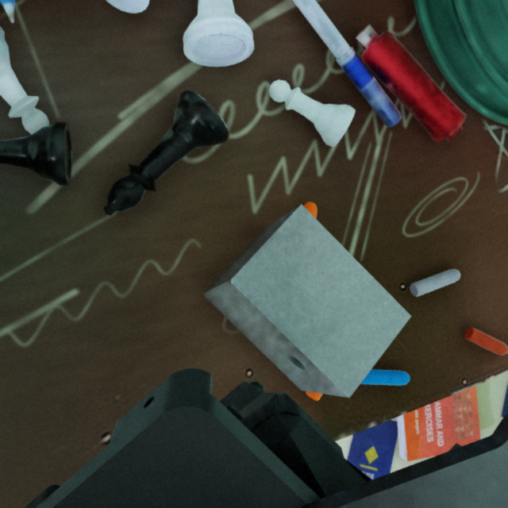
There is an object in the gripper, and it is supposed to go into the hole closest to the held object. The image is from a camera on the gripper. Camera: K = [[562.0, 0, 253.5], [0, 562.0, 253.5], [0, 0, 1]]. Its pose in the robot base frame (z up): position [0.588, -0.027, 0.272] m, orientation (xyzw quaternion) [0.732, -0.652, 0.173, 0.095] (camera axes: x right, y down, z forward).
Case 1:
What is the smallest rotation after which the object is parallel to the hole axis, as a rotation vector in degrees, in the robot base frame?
[4, 4, -1]
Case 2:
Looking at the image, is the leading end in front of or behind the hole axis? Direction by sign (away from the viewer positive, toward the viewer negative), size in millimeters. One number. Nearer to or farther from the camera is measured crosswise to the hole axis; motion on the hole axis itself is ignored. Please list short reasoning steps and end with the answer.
Leading end at (260, 384), hole at (296, 362)
Gap along the axis ≈ 15.7 mm
Pushed straight in, it lands at (287, 351)
Its miss has a component of 2.9 px toward the viewer
Scale that way ≈ 0.66 px/mm
Offset = 2.9 / 0.66 = 4.4 mm
Final answer: -4.4
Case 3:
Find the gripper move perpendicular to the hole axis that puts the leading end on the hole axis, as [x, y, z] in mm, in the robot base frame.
[-3.8, -4.8, -2.1]
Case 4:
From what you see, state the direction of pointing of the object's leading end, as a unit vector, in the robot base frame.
[0.79, -0.61, 0.10]
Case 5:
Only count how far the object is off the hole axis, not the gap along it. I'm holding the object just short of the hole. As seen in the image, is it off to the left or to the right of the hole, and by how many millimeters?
To the left, 4.8 mm
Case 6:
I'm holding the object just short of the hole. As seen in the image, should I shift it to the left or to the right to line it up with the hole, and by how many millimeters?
To the right, 4.8 mm
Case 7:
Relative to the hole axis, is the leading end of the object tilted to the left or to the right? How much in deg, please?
2 degrees right
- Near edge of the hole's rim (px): (298, 360)
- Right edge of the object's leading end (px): (266, 390)
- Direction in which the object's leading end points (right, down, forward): [0.67, -0.71, 0.23]
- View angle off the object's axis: 86 degrees
